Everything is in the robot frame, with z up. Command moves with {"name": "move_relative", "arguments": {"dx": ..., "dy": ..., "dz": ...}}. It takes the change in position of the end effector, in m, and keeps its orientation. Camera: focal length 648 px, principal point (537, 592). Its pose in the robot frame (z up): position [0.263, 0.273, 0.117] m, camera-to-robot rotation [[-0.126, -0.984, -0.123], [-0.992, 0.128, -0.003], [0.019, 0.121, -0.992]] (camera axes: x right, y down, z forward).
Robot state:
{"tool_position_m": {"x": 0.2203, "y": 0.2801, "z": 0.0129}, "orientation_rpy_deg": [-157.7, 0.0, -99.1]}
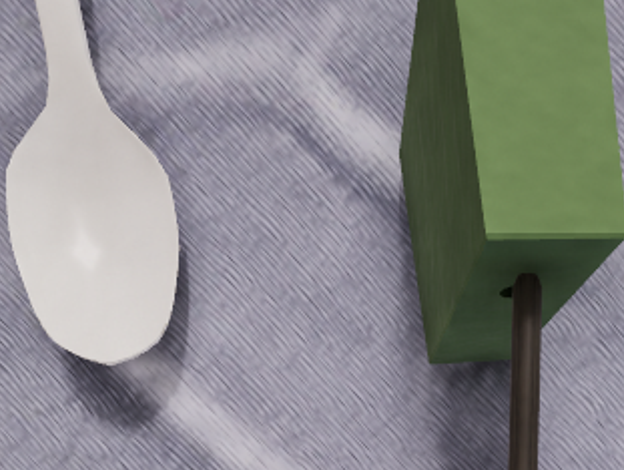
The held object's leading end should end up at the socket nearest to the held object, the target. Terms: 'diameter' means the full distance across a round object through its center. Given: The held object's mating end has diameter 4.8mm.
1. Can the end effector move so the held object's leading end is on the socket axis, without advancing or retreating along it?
{"name": "move_relative", "arguments": {"dx": 0.0000, "dy": 0.0015, "dz": -0.0080}}
